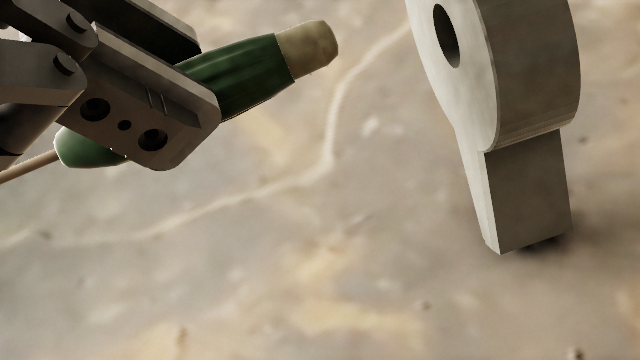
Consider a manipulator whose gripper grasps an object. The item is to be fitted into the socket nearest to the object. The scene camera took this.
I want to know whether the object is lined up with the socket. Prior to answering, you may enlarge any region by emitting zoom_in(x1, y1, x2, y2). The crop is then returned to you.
zoom_in(190, 0, 520, 330)
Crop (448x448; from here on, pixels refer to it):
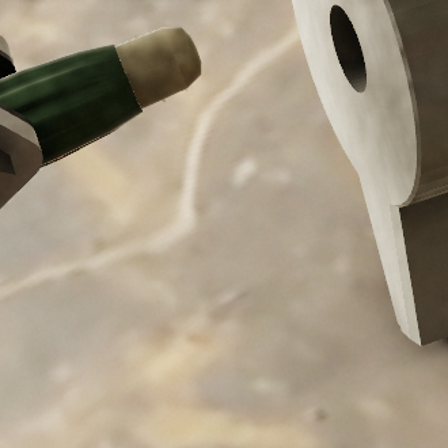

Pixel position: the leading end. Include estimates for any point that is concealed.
[196, 48]

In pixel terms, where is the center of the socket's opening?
[348, 49]

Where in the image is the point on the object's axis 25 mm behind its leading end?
[59, 107]

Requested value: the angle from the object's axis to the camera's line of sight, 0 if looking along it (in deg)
89°

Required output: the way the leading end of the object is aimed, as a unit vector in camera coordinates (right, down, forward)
[0.92, -0.39, -0.03]

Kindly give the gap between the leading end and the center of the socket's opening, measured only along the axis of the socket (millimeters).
26 mm

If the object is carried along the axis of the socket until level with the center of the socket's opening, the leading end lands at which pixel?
[342, 3]

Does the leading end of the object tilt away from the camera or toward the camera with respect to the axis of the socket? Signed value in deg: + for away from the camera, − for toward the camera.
-12

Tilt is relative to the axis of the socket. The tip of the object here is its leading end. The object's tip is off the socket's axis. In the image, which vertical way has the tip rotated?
Up

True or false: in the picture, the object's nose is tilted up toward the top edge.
True

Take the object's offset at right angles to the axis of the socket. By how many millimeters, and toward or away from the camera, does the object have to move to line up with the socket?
5 mm away from the camera.

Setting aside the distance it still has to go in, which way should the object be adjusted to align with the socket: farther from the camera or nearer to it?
Farther
